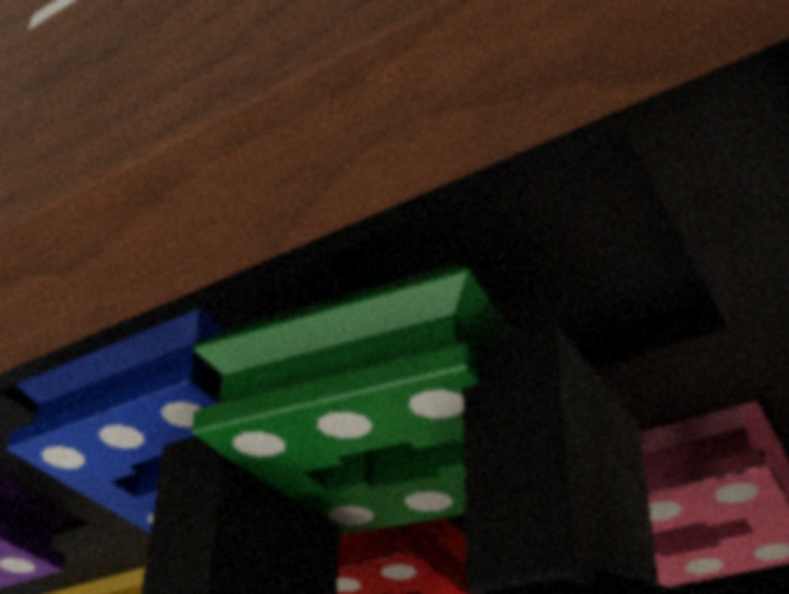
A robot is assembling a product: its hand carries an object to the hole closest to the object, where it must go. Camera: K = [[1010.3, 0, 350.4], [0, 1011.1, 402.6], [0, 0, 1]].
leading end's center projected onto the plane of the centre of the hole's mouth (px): (391,319)
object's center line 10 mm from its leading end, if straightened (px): (390,451)
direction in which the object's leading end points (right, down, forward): [0.04, -0.87, 0.49]
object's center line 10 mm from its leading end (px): (389,455)

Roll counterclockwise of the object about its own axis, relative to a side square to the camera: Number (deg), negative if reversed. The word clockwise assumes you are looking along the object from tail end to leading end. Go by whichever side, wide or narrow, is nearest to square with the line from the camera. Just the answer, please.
27

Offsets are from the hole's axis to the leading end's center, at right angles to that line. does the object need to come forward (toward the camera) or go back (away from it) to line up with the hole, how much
forward, 2.7 mm

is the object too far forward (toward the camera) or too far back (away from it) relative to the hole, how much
too far back, 2.7 mm
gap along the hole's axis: 4.8 mm

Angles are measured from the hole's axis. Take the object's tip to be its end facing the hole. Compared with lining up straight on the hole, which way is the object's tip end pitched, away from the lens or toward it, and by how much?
Toward the lens, 4°
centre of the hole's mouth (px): (531,293)
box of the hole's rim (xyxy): [320, 129, 729, 409]
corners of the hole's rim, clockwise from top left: (320,257), (627,129), (729,327), (464,409)

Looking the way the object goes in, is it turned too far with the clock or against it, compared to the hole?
With it

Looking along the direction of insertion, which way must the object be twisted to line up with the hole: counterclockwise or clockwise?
counterclockwise
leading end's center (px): (391,360)

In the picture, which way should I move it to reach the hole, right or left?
right

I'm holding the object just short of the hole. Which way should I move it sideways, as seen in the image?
Right.

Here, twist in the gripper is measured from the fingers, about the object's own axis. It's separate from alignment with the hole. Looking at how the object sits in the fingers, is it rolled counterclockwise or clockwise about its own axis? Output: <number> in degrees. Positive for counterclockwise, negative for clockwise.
-5
